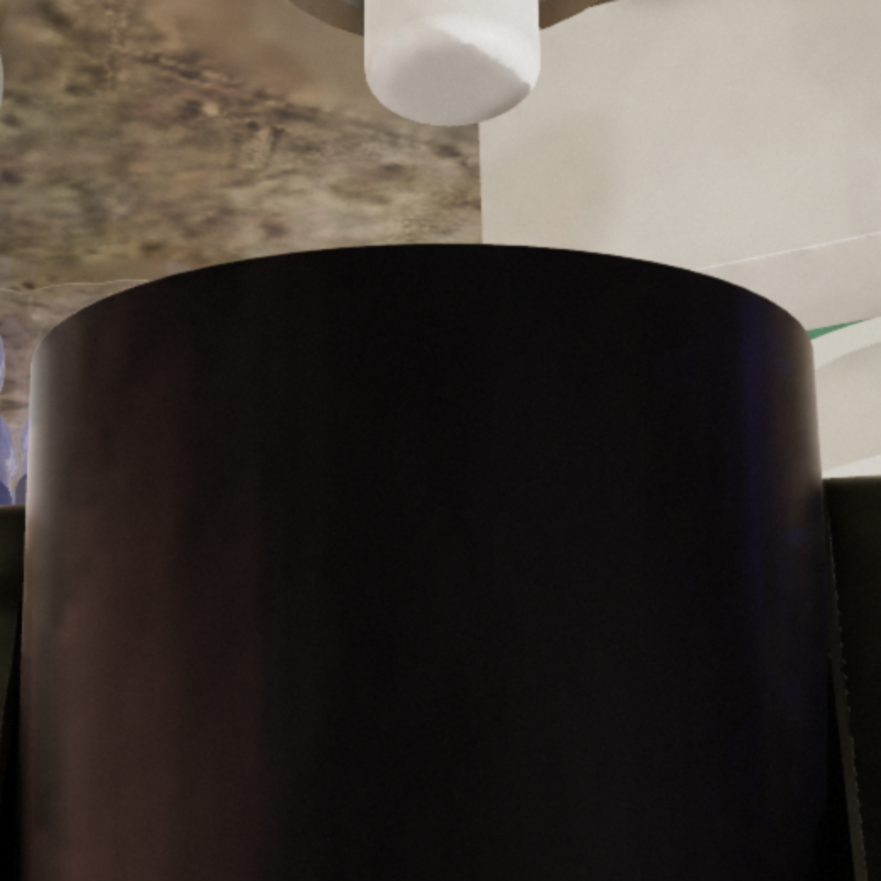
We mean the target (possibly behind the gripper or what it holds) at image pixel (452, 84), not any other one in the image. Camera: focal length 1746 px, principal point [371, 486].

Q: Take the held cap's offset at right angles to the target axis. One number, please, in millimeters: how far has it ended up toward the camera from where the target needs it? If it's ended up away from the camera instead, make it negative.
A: -6.2 mm

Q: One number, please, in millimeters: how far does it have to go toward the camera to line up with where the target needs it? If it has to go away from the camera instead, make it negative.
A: +6.2 mm

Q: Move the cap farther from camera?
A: No

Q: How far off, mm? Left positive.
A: 2.6 mm

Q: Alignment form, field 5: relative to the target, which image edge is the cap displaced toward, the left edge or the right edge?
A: Left edge

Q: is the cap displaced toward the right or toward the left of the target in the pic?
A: toward the left

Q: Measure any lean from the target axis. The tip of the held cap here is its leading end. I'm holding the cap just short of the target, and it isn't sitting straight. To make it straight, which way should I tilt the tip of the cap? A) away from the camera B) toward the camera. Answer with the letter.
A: A

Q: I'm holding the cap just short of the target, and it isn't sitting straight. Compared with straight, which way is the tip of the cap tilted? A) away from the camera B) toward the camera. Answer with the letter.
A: B

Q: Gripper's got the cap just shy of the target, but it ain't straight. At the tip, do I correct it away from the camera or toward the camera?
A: Away
